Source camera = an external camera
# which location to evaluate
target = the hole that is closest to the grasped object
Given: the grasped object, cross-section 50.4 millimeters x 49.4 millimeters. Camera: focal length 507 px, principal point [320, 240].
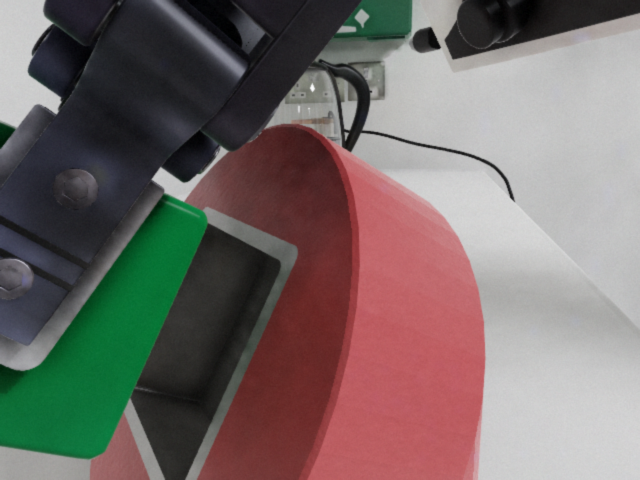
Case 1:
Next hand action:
Tilt the grasped object's rear end 4 deg to the near side, pivoting on its leading end. Move the grasped object 3.7 mm toward the bottom of the picture and 1.0 mm to the near side. Then slide it straight in.
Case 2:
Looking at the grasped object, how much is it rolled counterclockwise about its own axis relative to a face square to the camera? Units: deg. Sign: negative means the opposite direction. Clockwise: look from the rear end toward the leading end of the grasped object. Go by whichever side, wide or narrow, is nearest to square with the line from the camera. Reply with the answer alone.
-13
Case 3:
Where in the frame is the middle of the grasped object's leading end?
[140, 303]
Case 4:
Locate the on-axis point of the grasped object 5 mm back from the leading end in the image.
[118, 296]
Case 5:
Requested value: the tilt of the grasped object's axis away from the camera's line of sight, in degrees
77
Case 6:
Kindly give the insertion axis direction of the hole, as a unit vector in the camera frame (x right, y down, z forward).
[0.76, 0.36, 0.55]
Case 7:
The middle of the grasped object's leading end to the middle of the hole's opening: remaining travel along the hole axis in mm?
13.8 mm
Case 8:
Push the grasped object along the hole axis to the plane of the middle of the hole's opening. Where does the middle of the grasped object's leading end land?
[194, 320]
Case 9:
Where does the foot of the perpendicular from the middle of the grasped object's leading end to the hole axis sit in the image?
[135, 320]
